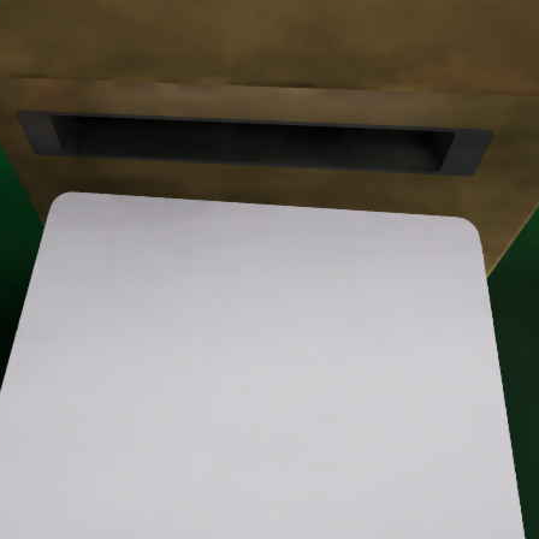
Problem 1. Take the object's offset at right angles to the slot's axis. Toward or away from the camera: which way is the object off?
Away from the camera

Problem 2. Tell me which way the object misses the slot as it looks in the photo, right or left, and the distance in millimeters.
Right, 3 millimeters

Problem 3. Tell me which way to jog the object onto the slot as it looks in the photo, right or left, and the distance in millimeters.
Left, 3 millimeters

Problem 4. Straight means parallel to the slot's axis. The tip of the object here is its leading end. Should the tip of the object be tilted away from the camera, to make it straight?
Yes

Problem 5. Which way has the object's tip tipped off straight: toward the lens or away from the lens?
Toward the lens, by 7°.
